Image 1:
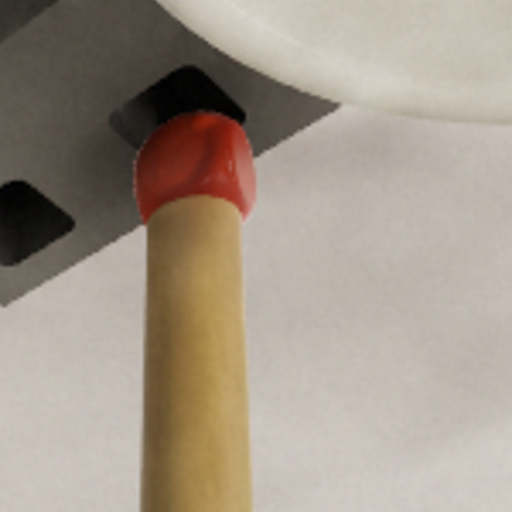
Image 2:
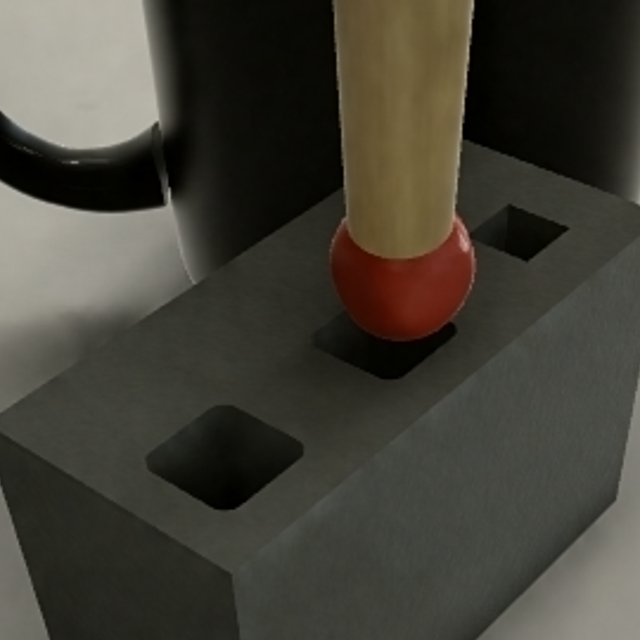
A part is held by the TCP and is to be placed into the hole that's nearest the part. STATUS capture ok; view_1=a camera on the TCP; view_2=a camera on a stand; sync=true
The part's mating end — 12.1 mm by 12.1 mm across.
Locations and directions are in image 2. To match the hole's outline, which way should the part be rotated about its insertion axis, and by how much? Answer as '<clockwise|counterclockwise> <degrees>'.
counterclockwise 14.5
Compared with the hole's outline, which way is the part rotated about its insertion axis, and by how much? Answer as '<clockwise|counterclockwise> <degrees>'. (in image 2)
clockwise 14.5
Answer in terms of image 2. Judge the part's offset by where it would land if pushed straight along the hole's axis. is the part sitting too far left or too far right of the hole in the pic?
too far right
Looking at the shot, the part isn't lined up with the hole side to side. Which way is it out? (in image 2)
Right
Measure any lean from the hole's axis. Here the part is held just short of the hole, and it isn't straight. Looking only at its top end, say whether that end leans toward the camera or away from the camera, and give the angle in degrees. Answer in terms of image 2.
Toward the camera, 8.7°
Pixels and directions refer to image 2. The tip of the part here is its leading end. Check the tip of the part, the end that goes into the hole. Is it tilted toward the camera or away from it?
Away from it
